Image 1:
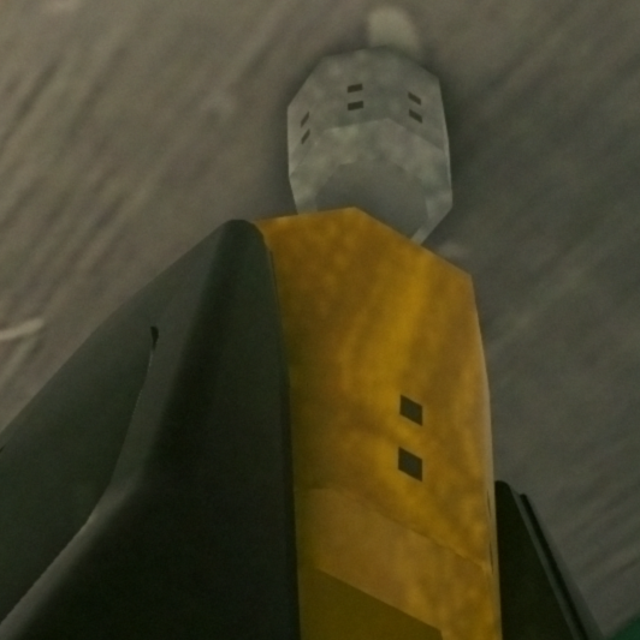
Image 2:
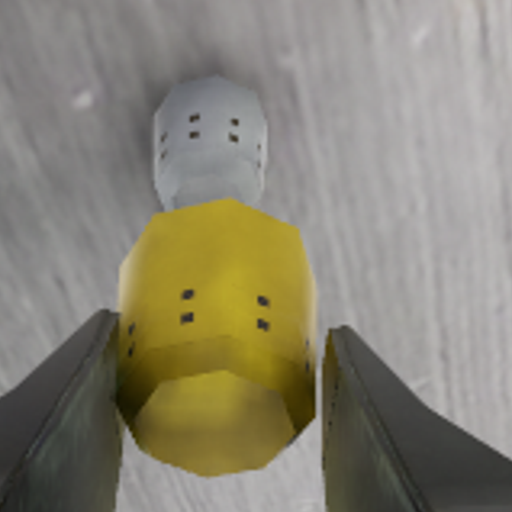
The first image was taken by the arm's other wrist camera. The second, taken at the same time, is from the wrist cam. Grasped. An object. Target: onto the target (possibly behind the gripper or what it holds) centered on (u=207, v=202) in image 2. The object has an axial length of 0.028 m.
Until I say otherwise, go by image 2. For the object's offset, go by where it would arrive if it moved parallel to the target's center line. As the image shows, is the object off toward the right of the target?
Yes
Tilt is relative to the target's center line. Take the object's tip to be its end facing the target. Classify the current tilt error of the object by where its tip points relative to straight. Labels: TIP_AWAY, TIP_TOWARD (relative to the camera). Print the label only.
TIP_AWAY
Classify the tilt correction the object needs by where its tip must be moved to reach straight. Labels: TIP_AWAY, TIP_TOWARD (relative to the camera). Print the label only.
TIP_TOWARD
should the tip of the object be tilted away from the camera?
no
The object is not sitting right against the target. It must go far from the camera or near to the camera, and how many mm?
Far from the camera, by 4.2 mm.
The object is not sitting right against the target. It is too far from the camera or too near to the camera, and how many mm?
Too near to the camera, by 4.2 mm.
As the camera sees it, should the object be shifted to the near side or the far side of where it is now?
the far side
